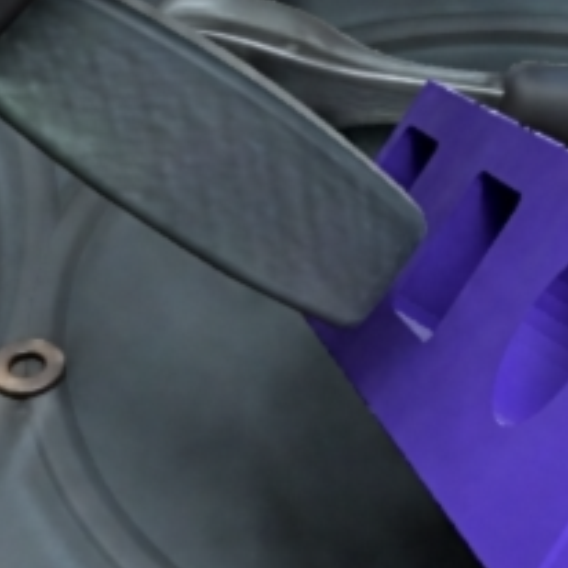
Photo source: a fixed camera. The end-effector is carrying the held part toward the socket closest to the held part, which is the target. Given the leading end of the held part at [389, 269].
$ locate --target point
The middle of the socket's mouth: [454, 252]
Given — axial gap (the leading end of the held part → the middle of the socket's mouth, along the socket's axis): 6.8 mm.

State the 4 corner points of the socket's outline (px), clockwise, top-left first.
[480, 168], [524, 195], [426, 344], [389, 305]
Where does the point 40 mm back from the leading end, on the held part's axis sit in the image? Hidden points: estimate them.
[101, 79]
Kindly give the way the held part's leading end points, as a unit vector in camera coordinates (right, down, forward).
[0.74, 0.54, 0.40]
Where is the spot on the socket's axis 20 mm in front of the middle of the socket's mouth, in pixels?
[319, 166]
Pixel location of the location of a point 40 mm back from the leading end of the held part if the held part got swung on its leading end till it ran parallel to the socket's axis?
[95, 87]
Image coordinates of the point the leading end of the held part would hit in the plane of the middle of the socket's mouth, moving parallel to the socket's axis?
[435, 298]
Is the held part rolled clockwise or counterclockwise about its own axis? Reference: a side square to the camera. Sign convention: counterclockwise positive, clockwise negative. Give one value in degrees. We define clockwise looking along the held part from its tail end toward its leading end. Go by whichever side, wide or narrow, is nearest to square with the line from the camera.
-6
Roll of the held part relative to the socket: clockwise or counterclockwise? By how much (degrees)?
Clockwise, 3°
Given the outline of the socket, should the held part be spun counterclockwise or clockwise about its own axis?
Counterclockwise
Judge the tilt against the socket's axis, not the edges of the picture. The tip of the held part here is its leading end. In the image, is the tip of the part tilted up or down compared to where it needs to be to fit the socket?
down
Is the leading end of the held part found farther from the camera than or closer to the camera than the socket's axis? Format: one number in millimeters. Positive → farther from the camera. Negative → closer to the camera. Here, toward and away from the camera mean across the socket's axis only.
-3.6
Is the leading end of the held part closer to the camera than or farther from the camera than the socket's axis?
Closer
